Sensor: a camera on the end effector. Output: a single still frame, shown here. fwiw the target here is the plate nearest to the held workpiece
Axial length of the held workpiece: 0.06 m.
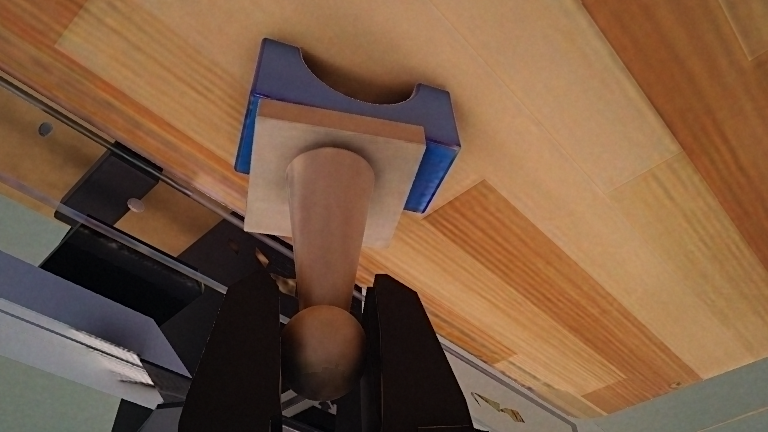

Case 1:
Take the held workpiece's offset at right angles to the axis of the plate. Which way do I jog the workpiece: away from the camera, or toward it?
away
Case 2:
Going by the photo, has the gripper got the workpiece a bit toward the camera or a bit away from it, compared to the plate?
A bit toward the camera, 8.1 mm.
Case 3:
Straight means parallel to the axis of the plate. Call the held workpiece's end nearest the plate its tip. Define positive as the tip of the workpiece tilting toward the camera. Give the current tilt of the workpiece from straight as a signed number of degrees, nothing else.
8
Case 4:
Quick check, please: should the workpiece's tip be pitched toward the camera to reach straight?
No
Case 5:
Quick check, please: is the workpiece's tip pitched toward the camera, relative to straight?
Yes
